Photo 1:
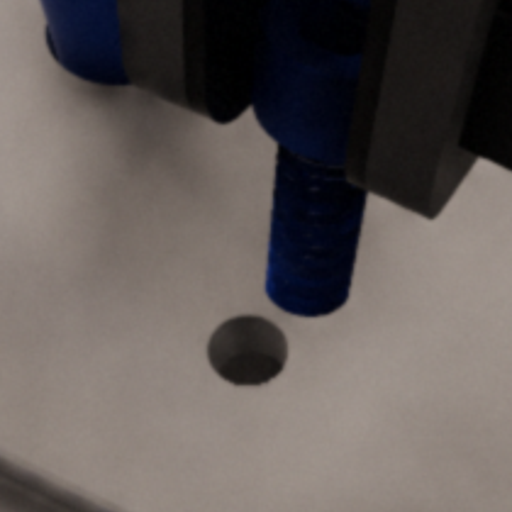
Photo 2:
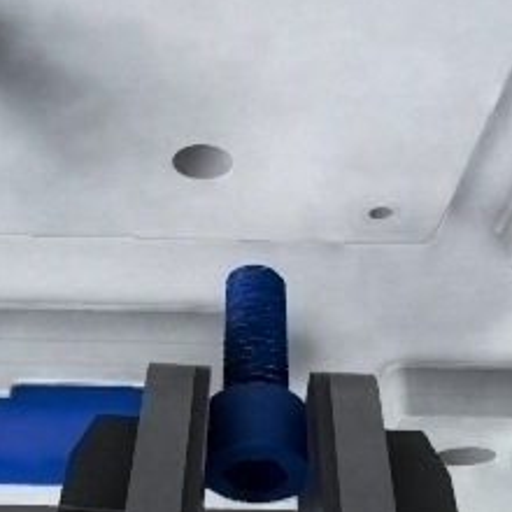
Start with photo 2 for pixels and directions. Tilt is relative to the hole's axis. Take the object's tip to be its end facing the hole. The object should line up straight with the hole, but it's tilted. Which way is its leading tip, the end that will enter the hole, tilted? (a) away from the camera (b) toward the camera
a

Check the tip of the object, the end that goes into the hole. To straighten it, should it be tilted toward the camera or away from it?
Toward the camera

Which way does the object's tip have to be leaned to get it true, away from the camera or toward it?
Toward

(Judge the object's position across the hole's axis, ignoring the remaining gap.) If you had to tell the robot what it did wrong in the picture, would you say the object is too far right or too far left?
I'd say it's too far right.

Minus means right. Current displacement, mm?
-7.5 mm

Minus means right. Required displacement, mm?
7.5 mm
